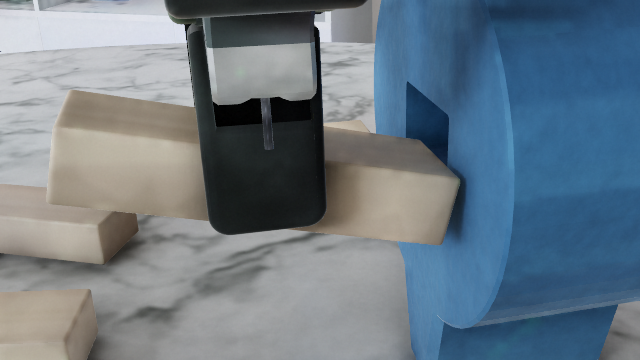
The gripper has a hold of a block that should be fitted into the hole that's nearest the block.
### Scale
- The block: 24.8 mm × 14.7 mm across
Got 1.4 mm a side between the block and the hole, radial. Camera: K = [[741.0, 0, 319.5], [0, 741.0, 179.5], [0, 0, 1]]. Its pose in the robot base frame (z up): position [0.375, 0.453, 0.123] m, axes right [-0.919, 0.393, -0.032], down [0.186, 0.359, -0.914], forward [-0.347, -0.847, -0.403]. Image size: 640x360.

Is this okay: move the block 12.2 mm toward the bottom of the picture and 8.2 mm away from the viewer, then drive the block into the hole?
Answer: Not yet. That move goes the wrong way. Swing the block's rear end 13 deg toward the bottom of the picture and 5 deg away from the viewer, pivoting on its leading end. Move the block 12.2 mm toward the top of the picture and 8.2 mm away from the viewer. Then push it straight in.

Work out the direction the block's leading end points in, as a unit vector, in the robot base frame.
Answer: [-0.95, 0.20, -0.25]

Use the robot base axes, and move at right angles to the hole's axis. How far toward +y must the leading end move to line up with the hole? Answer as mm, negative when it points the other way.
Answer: -12.2

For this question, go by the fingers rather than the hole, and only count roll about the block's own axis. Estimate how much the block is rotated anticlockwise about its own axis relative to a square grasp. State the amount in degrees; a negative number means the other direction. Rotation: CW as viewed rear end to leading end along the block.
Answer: 2

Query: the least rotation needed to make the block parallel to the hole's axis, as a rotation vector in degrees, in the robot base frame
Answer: [3, 14, 1]

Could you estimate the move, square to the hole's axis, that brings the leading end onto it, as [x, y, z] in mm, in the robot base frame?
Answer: [-2.4, -12.2, 7.9]

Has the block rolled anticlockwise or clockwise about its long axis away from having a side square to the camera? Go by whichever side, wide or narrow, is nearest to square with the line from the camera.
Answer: clockwise
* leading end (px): (431, 190)
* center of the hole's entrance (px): (425, 134)
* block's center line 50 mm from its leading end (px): (195, 160)
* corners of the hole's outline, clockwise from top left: (406, 80), (449, 116), (446, 194), (405, 149)
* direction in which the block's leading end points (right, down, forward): [0.96, 0.12, 0.26]
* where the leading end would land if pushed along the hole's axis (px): (443, 188)
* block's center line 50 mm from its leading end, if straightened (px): (193, 218)
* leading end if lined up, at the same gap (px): (413, 135)
